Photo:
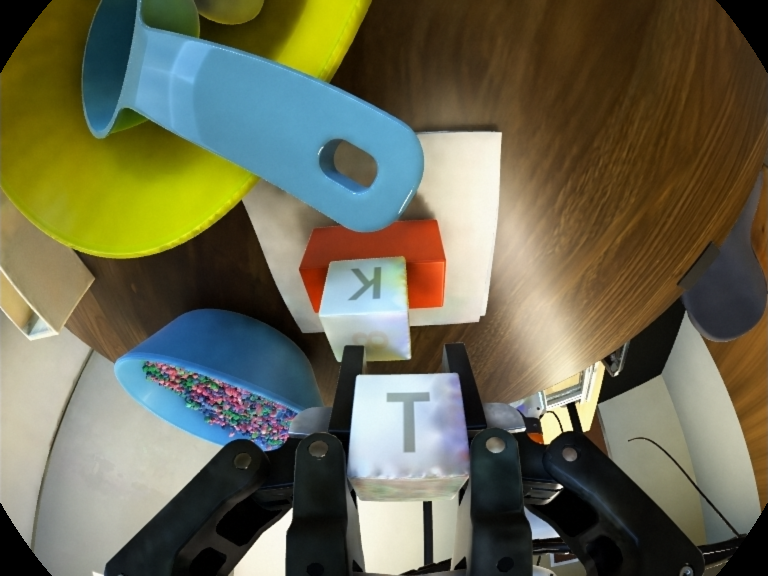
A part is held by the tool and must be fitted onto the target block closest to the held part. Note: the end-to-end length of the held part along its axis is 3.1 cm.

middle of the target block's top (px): x=368, y=340
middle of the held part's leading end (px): x=406, y=399
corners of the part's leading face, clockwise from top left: x=355, y=372, x=459, y=370, x=446, y=418, x=364, y=419
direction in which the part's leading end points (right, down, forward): [0.03, -0.62, 0.79]
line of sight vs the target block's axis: 55°
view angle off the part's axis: 59°
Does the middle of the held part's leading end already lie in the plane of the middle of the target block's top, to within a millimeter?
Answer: no
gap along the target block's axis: 21.1 mm
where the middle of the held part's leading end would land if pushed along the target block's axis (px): x=405, y=345
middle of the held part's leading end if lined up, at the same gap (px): x=365, y=395
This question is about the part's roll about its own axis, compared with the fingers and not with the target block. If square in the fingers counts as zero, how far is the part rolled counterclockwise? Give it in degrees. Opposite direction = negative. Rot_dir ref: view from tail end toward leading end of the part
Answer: -1
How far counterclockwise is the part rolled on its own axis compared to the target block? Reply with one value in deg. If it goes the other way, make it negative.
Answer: -3
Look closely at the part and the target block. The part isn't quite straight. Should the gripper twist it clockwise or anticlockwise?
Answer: anticlockwise
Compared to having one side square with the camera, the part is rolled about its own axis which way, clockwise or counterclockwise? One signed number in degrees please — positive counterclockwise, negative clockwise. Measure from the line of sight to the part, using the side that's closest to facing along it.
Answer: -2
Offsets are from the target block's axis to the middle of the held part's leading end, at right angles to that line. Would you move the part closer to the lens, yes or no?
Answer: Yes
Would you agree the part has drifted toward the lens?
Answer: No
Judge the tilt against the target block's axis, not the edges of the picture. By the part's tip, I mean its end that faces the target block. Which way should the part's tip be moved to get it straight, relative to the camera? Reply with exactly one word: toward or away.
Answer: toward
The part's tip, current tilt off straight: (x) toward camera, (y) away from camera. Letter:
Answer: y
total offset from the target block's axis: 13.4 mm
